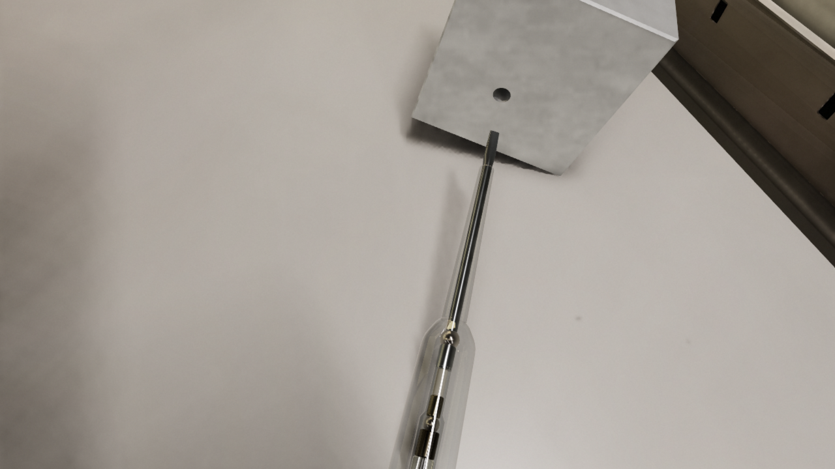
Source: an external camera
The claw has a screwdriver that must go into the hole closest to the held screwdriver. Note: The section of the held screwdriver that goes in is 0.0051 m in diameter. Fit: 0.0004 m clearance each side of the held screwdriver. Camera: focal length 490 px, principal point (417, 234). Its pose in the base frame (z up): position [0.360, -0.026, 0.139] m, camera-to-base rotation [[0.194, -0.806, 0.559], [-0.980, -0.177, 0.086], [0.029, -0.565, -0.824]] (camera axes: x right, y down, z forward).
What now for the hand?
Tilt the screwdriver's tail end 10 deg nearer to the camera, pivoting on its leading end. Shift the screwdriver 1.5 mm further from the camera. Then guide it straight in.

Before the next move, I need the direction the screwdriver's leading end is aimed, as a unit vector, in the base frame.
[0.98, -0.04, 0.18]

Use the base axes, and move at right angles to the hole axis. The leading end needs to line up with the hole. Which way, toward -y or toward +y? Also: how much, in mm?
+y, 0.4 mm

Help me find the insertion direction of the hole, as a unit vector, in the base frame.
[1.00, -0.05, 0.00]

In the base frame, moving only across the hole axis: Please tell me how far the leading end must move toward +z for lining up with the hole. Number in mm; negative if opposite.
-1.5

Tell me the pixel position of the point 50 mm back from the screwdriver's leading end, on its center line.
(462, 282)

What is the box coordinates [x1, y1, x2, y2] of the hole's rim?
[492, 87, 510, 102]

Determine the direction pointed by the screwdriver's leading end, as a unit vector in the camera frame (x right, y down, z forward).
[0.24, -0.89, 0.40]

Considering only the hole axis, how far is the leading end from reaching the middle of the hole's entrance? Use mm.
19.3 mm

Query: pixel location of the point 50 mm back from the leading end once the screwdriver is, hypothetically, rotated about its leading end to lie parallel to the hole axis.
(464, 268)

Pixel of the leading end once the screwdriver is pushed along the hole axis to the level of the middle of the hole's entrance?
(503, 91)
